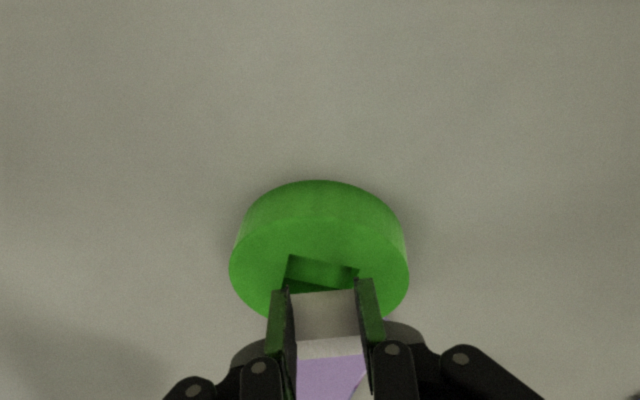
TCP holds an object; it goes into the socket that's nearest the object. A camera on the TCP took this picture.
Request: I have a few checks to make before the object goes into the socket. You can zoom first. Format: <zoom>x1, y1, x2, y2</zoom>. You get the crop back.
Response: <zoom>240, 190, 430, 380</zoom>
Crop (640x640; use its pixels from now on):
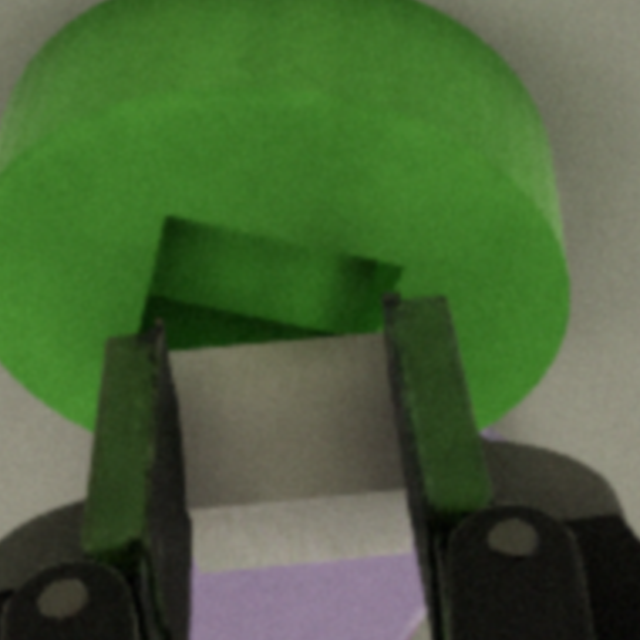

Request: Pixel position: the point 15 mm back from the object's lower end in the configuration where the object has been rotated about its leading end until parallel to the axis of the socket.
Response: (277, 481)

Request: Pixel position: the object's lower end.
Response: (284, 382)

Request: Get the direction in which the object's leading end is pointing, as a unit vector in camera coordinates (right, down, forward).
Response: [-0.09, -0.79, 0.60]

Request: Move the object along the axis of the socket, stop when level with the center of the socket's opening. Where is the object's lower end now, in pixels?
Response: (289, 305)

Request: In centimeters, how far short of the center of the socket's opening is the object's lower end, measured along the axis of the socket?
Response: 1.3 cm

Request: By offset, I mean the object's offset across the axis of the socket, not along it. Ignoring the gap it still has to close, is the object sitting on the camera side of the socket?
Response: Yes

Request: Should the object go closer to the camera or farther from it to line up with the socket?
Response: Farther

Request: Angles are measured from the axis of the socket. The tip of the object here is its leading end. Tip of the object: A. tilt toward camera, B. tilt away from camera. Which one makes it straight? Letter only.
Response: B

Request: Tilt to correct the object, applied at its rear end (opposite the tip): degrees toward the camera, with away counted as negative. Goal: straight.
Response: 12.7°

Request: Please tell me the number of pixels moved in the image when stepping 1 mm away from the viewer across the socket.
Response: 4.3

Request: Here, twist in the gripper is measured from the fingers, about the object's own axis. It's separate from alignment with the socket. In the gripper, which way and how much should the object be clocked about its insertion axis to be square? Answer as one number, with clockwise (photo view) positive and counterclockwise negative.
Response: -2.8°

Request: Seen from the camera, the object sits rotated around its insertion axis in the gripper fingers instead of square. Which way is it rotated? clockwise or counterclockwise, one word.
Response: clockwise

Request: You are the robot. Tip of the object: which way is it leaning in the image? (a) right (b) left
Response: b

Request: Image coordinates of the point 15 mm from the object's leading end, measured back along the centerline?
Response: (294, 492)

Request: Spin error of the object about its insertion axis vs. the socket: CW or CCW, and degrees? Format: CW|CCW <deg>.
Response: CCW 16.0

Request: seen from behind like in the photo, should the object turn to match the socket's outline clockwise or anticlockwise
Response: clockwise

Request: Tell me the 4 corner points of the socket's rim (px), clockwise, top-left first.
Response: (167, 215), (412, 268), (345, 400), (124, 355)

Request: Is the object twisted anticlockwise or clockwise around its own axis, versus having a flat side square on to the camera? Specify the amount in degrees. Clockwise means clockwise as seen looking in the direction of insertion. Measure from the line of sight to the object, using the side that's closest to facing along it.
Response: 1.0° clockwise
